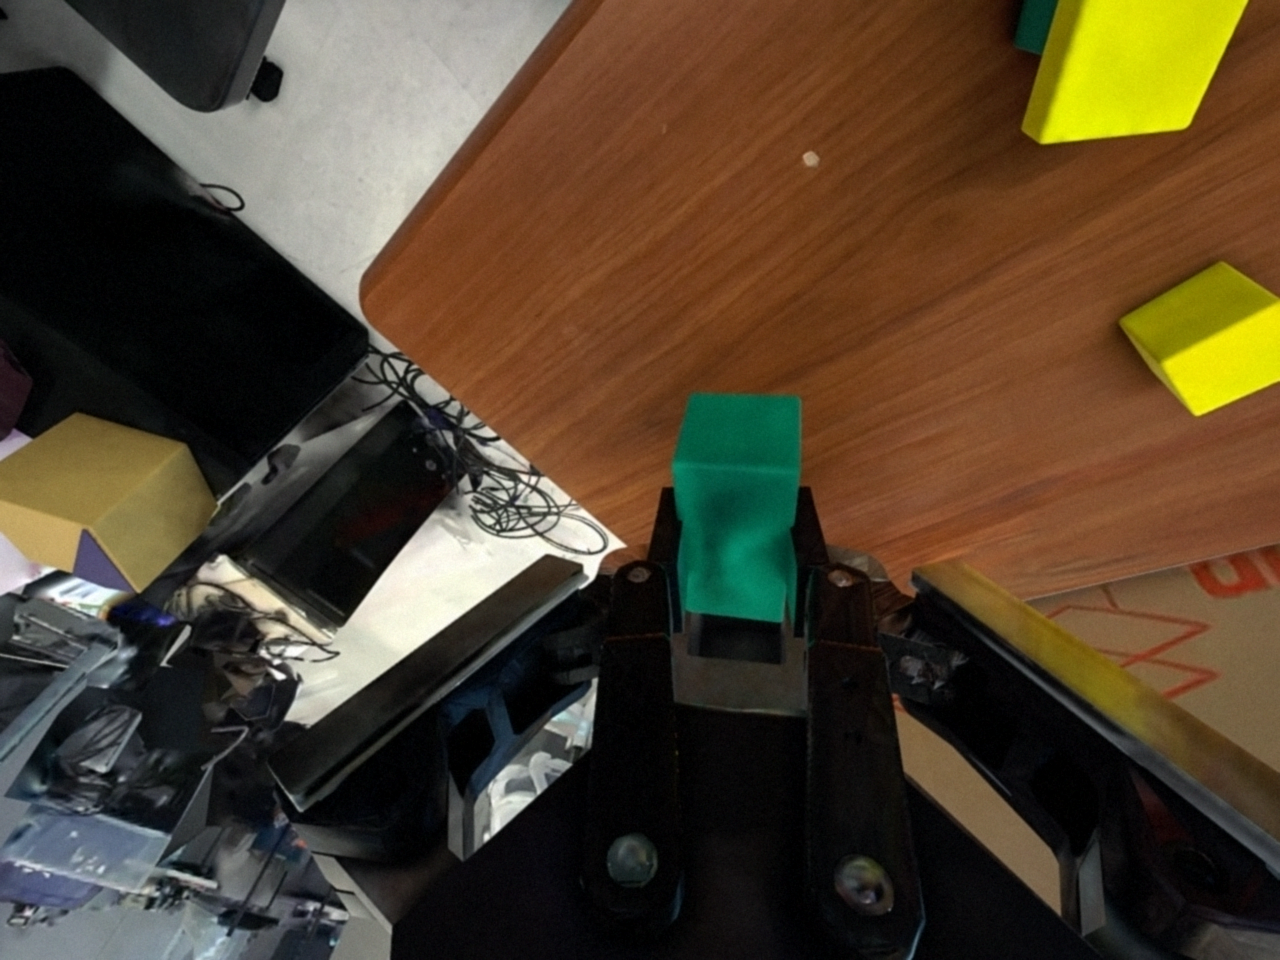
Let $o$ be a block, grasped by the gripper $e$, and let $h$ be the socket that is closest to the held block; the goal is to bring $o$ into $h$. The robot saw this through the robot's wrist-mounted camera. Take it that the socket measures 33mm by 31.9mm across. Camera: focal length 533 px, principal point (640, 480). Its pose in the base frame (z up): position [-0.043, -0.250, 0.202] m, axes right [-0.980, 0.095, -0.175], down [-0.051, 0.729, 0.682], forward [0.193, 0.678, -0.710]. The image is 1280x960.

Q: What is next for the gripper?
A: Turn the block 2 degrees anticlockwise, as seen from its back end. Then push it straight in.
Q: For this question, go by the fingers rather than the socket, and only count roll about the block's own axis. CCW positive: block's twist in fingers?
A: -6°
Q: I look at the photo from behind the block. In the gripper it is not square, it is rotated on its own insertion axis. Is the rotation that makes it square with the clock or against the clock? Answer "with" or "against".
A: against
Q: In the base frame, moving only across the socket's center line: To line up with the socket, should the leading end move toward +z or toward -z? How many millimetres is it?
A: -z, 0.2 mm
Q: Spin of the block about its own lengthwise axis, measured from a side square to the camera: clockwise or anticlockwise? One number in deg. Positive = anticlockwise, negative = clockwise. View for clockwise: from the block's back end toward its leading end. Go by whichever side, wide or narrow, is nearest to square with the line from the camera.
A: -4
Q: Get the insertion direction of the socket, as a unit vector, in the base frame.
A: [-0.04, 1.00, 0.00]
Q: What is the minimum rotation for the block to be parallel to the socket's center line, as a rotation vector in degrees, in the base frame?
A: [0, 0, 1]
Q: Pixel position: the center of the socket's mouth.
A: (737, 616)
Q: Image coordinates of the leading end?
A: (737, 578)
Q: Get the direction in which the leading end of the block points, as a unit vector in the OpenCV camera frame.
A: [0.11, 0.73, 0.67]
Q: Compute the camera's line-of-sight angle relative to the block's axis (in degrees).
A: 37 degrees
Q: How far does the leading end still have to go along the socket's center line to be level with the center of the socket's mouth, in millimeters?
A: 21.9 mm
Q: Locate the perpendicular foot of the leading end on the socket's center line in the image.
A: (737, 577)
